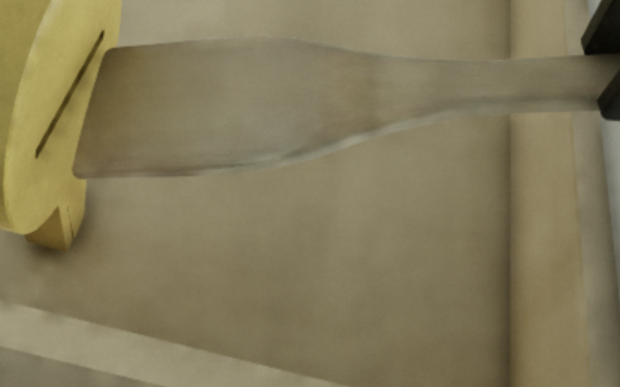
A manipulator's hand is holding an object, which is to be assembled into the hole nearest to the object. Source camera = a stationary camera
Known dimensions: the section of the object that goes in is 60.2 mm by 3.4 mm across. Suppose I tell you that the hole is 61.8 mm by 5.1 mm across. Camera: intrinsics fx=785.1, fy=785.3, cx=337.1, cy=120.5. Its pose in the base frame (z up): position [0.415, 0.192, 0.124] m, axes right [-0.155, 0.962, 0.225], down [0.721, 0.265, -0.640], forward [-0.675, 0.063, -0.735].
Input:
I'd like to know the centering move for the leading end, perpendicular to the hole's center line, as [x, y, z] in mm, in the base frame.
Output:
[-3.6, 0.0, 4.1]
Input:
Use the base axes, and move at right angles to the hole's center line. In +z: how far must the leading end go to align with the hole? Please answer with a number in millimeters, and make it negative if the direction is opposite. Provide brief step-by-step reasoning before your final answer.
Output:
Move down in the image ≈ -5.4 mm, along [0.78, 0.00, -0.63]
Move away from the camera ≈ -0.9 mm, along [-0.63, 0.00, -0.78]
z: -5.4 × -0.63 + -0.9 × -0.78 = 4.1 mm
So: 4.1
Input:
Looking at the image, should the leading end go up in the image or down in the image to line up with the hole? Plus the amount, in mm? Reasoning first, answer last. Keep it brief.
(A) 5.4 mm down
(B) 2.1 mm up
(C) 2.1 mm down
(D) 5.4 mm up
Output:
Leading end at (87, 109), hole at (72, 89)
Gap along the axis ≈ 6.6 mm
Pushed straight in, it lands at (68, 104)
Its miss has a component of 15.6 px down in the image
Scale that way ≈ 2.9 px/mm
Offset = 15.6 / 2.9 = 5.4 mm
So: D
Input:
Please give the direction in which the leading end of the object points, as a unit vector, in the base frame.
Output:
[0.15, -0.94, -0.30]
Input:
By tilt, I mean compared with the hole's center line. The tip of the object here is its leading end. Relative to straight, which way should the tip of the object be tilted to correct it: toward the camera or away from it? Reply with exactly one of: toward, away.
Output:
toward
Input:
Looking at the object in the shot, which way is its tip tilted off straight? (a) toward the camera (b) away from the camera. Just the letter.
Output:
b
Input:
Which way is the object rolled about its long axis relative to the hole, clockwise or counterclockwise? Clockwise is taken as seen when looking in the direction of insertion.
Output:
Counterclockwise
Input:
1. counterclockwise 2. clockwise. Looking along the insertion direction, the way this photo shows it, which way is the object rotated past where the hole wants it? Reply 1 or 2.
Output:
1
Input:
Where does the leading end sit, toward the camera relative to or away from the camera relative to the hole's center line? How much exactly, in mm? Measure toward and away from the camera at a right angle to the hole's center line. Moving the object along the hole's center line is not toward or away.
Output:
Away, 0.9 mm
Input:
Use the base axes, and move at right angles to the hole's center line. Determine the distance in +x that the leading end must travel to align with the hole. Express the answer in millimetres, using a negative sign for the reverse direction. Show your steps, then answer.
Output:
Move down in the image ≈ -5.4 mm, along [0.78, 0.00, -0.63]
Move away from the camera ≈ -0.9 mm, along [-0.63, 0.00, -0.78]
x: -5.4 × 0.78 + -0.9 × -0.63 = -3.6 mm
So: -3.6
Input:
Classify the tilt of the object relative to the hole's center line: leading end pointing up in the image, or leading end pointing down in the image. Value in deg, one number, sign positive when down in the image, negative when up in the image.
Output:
18
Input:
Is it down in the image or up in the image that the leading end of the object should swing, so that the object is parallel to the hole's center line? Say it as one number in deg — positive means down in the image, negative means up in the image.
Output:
-18
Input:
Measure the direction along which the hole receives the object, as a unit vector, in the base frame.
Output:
[0.00, -1.00, 0.00]
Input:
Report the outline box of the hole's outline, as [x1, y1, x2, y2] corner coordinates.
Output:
[34, 27, 104, 161]
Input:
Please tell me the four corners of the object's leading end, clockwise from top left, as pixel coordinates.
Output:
(101, 51), (103, 57), (71, 175), (68, 169)
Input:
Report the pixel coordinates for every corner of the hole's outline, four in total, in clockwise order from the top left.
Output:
(104, 27), (104, 37), (35, 161), (34, 151)
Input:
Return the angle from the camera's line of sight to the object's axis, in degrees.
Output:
69°
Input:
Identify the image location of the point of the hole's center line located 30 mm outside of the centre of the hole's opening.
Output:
(157, 112)
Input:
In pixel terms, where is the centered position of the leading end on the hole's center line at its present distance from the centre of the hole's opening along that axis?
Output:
(91, 94)
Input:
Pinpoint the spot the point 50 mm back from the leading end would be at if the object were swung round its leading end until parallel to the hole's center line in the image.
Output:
(227, 147)
